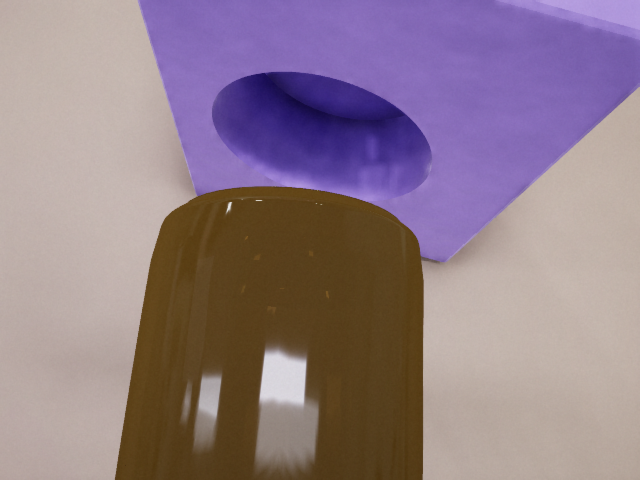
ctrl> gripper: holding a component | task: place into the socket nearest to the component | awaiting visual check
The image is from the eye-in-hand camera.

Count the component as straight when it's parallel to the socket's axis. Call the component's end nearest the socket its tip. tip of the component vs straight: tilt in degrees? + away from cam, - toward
-3.1°
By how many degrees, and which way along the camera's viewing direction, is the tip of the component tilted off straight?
3.1° toward the camera
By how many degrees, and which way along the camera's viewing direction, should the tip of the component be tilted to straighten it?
3.1° away from the camera
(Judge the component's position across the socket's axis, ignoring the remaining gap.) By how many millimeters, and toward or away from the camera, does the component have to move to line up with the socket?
12.0 mm away from the camera.
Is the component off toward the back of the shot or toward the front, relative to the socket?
Toward the front
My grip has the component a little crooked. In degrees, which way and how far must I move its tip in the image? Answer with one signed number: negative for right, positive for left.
-10.7°
